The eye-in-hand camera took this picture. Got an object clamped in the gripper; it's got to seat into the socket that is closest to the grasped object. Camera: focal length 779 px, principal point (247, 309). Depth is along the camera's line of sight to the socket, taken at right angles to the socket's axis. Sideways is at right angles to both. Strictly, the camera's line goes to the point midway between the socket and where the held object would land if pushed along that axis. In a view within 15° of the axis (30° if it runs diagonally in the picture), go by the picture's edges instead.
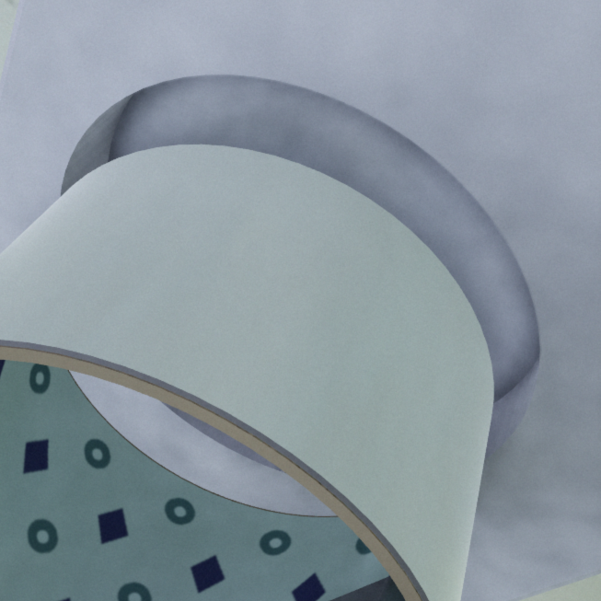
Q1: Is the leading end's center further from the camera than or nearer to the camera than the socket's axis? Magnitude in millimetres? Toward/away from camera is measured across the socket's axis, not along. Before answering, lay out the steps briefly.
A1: Leading end at (244, 364), socket at (272, 317)
Gap along the axis ≈ 7.9 mm
Pushed straight in, it lands at (263, 334)
Its miss has a component of 19.0 px further from the camera
Scale that way ≈ 3.78 px/mm
Offset = 19.0 / 3.78 = 5.0 mm
So: 5.0 mm further
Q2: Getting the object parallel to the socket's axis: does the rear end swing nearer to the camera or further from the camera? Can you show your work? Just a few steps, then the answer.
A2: If it were straight, the object would be seen about 53° from end-on
It's seen about 47° from end-on
Its rear end leans 53 - 47 = 6° nearer to the camera, so its leading end points further from the camera
So: further
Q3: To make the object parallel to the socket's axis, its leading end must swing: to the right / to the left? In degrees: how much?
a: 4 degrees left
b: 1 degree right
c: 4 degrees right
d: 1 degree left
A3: c
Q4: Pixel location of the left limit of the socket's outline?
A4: (61, 178)
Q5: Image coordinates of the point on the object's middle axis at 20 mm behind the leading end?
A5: (197, 450)
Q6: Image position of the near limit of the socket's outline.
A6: (395, 129)
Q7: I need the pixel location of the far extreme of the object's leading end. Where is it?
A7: (170, 478)
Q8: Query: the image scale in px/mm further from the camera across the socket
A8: 3.9
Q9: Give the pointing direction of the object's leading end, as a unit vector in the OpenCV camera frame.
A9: [0.34, -0.60, 0.73]
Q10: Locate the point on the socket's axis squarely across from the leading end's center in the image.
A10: (252, 347)
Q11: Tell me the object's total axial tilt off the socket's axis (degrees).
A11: 7
